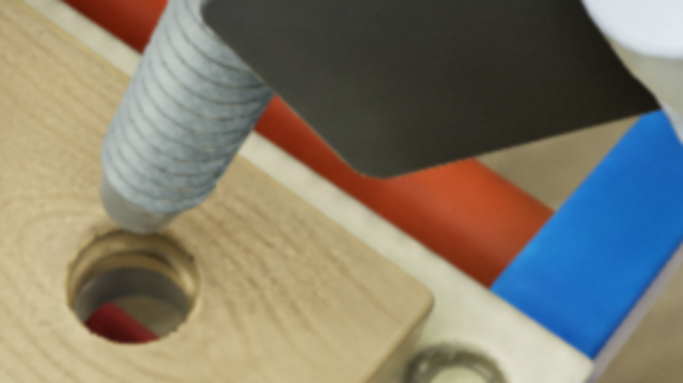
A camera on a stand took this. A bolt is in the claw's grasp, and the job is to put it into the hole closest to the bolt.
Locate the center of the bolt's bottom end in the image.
[138, 198]

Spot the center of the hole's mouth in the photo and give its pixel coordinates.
[132, 284]

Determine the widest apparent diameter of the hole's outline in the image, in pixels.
131 px

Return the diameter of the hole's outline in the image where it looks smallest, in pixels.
116 px

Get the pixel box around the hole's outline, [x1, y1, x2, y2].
[66, 227, 197, 343]

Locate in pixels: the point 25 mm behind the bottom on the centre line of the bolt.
[216, 60]

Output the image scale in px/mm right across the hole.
9.7

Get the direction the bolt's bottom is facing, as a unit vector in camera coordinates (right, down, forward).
[-0.25, 0.31, 0.92]

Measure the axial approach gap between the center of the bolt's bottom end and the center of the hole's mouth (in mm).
10.2 mm

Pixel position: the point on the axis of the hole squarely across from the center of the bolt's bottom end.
[132, 235]

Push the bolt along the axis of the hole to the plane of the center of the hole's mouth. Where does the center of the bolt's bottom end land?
[138, 248]

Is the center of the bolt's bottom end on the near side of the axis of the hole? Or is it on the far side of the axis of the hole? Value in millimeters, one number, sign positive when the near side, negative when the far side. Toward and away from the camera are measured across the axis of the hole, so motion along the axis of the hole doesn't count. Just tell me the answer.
-4.2

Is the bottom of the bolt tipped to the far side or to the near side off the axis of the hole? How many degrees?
Far side, 3°

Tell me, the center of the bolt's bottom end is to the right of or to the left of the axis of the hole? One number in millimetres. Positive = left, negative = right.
-0.6

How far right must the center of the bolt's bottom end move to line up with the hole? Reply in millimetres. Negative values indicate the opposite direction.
-0.6

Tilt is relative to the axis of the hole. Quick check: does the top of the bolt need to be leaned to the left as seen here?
Yes.

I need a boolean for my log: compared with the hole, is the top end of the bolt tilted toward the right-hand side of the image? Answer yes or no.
yes
